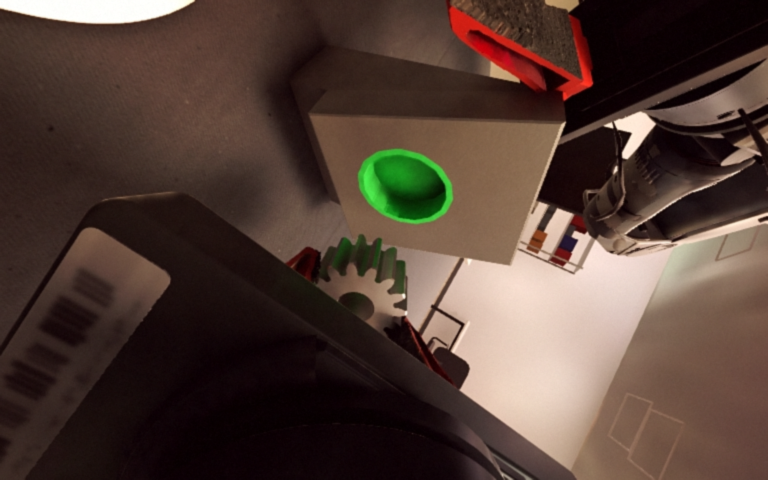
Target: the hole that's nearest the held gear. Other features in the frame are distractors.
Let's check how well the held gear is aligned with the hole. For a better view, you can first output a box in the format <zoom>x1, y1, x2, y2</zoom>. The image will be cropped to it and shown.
<zoom>230, 130, 480, 380</zoom>
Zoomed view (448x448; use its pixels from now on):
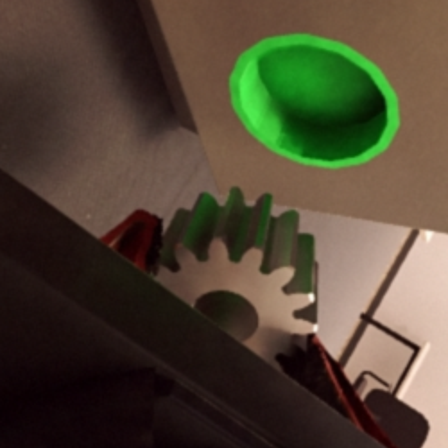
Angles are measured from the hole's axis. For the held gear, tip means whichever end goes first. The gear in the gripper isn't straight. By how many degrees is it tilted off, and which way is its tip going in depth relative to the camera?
29°, tip away from the camera
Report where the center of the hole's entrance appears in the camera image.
x=311, y=108
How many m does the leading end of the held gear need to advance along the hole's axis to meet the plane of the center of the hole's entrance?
0.0414 m
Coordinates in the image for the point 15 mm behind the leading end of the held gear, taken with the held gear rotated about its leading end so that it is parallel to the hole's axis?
x=220, y=305
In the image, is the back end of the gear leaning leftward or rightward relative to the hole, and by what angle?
Rightward, 5°
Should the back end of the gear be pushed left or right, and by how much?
Left, 5°
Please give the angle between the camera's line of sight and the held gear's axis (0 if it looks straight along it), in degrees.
35
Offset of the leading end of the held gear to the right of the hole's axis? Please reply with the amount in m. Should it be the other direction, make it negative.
-0.0035
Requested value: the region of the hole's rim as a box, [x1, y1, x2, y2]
[239, 44, 387, 160]
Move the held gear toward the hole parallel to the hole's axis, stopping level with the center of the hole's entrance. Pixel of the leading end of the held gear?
x=283, y=147
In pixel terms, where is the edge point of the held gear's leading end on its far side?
x=221, y=313
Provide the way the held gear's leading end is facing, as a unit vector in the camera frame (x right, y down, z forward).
[0.08, -0.46, 0.89]
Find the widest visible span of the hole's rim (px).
153
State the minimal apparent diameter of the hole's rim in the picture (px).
110
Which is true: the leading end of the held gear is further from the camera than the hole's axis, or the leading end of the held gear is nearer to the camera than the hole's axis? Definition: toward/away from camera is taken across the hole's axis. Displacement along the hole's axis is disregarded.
Further
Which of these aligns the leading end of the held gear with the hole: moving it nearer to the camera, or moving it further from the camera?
Nearer
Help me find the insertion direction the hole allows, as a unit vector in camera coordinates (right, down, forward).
[0.30, -0.77, 0.56]
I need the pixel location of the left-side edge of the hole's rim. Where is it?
x=240, y=80
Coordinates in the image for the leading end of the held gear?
x=240, y=256
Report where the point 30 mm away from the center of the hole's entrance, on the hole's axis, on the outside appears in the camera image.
x=280, y=189
